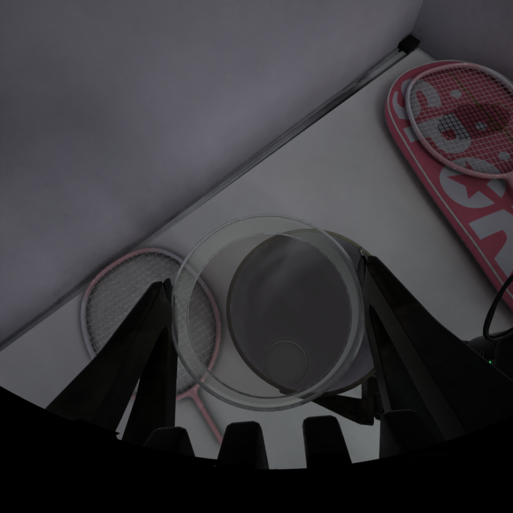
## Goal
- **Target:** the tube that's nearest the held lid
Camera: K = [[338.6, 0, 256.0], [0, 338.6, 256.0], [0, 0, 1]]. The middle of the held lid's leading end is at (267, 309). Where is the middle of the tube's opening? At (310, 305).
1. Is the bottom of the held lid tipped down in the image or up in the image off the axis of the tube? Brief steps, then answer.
Bottom at (267, 309)
10 mm back along its center line: (265, 305)
If it were straight, that would be at (266, 303)
The difference has a component of 1.2 px down in the image
At about 2.88 px/mm, that's 1.2 / 2.88 = 0.4 mm
Its top leans asin(0.4 / 10) = 2° that way, so its bottom points up in the image
=> Up
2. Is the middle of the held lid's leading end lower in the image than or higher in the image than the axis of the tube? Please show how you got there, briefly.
Bottom at (267, 309), tube at (310, 305)
Gap along the axis ≈ 4.6 mm
Pushed straight in, it lands at (267, 312)
Its miss has a component of 6.2 px down in the image
Scale that way ≈ 2.59 px/mm
Offset = 6.2 / 2.59 = 2.4 mm
=> Lower
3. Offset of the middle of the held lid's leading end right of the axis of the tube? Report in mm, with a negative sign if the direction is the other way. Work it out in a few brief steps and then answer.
Bottom at (267, 309), tube at (310, 305)
Gap along the axis ≈ 4.6 mm
Pushed straight in, it lands at (267, 312)
Its miss has a component of 42.7 px left
Scale that way ≈ 2.62 px/mm
Offset = 42.7 / 2.62 = 16.3 mm
=> -16.3
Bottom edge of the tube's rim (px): (315, 393)
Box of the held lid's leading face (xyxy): [186, 233, 352, 399]
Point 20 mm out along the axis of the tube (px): (315, 292)
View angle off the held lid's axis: 10 degrees
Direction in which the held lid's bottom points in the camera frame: [0.11, 0.31, 0.95]
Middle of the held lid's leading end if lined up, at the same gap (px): (311, 302)
